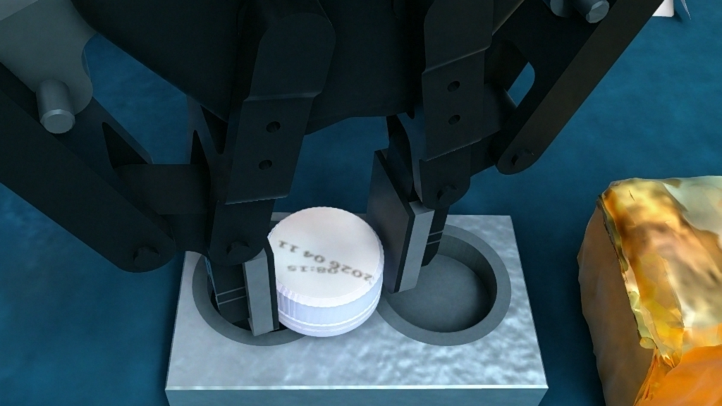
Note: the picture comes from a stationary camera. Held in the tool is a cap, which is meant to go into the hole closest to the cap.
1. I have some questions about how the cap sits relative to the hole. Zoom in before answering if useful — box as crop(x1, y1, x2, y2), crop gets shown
crop(180, 56, 530, 406)
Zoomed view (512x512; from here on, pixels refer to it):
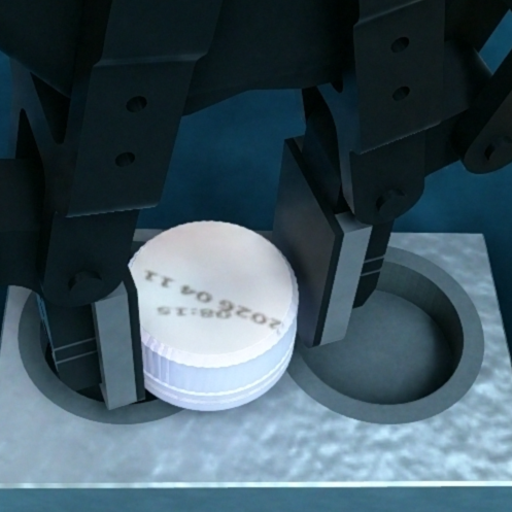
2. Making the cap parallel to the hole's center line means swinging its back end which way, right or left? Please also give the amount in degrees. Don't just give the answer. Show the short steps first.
Bottom at (208, 335)
10 mm back along its center line: (209, 305)
If it were straight, that would be at (209, 304)
The difference has a component of 0.4 px left
At about 5.45 px/mm, that's 0.4 / 5.45 = 0.1 mm
Its back end leans asin(0.1 / 10) = 1° that way, so its bottom points right
So: right, 1°
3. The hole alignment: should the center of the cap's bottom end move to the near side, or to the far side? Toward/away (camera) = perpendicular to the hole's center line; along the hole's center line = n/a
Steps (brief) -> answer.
Bottom at (208, 335), hole at (128, 326)
Gap along the axis ≈ 1.4 mm
Pushed straight in, it lands at (207, 339)
Its miss has a component of 13.8 px to the near side
Scale that way ≈ 4.37 px/mm
Offset = 13.8 / 4.37 = 3.2 mm
So: far side
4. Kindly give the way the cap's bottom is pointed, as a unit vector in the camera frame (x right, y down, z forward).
[-0.06, 0.64, 0.77]
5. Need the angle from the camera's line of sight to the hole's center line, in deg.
34°
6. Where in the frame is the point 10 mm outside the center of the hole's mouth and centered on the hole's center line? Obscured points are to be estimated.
(126, 296)
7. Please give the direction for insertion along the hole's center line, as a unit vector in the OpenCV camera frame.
[-0.07, 0.64, 0.77]
